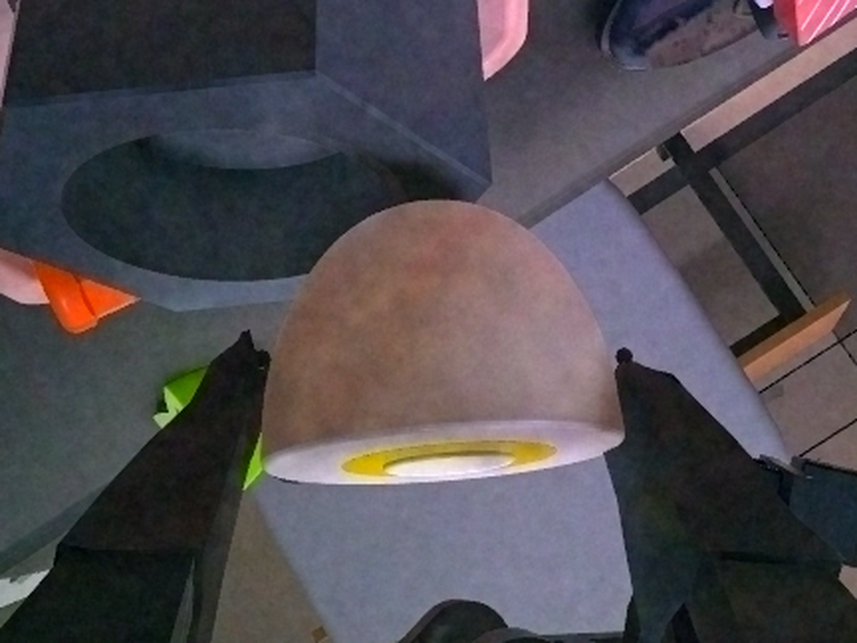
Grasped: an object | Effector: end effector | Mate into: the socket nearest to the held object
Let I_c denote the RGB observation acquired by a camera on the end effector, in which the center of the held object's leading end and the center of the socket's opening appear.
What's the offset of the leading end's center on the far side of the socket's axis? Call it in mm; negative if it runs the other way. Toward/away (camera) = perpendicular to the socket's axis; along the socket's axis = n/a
-7
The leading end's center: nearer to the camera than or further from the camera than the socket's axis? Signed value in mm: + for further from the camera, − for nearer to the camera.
-7
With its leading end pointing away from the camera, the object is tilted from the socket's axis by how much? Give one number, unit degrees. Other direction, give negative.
-8
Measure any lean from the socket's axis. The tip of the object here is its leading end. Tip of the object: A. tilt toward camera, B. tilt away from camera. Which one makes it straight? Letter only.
B
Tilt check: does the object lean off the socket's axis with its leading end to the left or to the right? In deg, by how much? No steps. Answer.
left, 1°
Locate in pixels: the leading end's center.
(430, 209)
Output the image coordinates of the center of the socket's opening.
(233, 214)
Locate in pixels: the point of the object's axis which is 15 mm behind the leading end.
(437, 333)
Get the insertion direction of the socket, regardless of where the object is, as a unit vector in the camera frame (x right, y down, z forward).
[-0.09, -0.85, 0.51]
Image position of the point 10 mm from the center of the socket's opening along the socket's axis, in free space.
(229, 290)
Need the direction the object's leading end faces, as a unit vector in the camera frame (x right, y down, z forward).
[-0.08, -0.92, 0.39]
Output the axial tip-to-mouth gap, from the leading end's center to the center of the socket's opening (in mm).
3 mm
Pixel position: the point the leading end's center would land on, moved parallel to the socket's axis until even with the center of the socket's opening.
(429, 184)
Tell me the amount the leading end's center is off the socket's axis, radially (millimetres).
25 mm
